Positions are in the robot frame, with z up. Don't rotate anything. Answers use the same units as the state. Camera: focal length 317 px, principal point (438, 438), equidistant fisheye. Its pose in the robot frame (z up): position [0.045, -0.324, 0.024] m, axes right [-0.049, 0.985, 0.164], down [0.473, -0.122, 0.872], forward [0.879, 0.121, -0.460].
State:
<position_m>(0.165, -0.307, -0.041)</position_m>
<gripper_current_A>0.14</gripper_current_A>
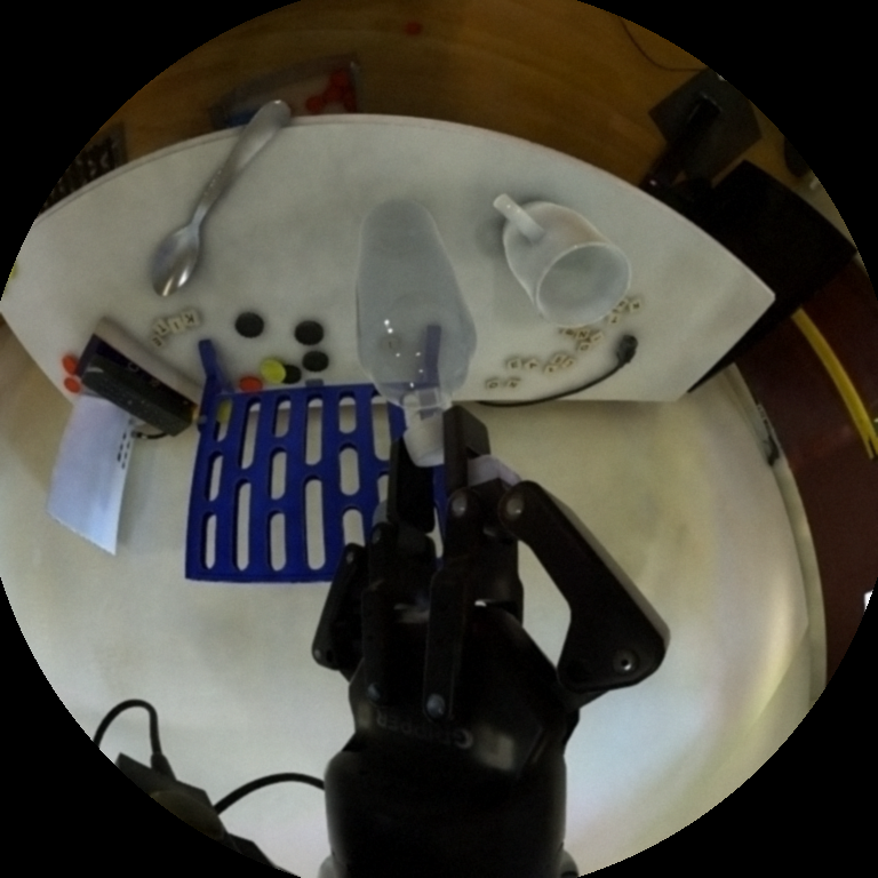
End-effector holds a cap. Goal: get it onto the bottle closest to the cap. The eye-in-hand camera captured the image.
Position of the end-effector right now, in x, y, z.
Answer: (0.165, -0.307, -0.041)
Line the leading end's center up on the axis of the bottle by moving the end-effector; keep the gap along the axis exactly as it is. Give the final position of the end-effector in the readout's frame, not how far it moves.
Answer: (0.165, -0.309, -0.041)
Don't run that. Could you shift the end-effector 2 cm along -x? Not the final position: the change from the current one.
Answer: (-0.020, 0.000, 0.000)
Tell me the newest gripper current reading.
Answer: 0.14 A
